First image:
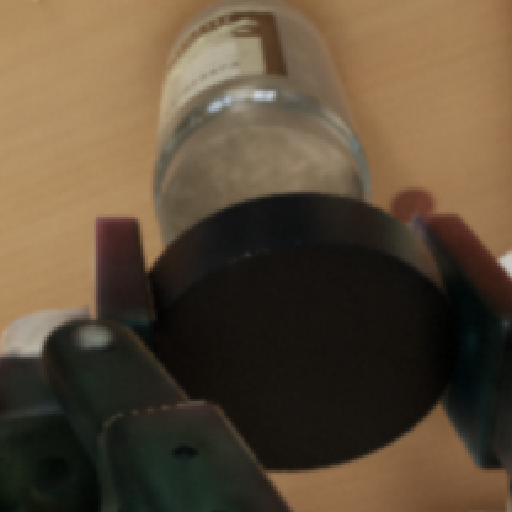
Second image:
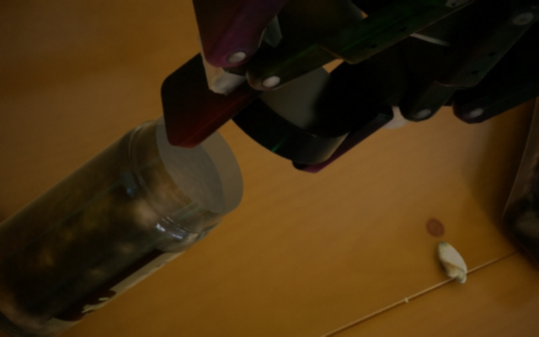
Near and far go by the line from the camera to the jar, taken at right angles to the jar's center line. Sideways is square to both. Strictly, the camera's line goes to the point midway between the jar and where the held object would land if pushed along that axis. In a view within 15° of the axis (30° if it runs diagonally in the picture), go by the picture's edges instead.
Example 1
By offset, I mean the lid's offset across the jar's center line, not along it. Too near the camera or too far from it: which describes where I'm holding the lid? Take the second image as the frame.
Too near the camera.
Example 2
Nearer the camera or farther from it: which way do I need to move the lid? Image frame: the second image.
Farther from it.
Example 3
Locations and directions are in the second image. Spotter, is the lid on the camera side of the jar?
Yes
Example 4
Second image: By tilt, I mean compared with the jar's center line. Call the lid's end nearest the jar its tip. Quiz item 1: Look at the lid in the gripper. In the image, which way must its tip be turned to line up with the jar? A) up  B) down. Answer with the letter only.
A
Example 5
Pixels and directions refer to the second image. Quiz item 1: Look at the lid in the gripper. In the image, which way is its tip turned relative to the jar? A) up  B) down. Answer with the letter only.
B
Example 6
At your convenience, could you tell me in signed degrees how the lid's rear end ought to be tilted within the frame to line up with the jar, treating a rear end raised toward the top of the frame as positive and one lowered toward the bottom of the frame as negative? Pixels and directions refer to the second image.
-13.9°
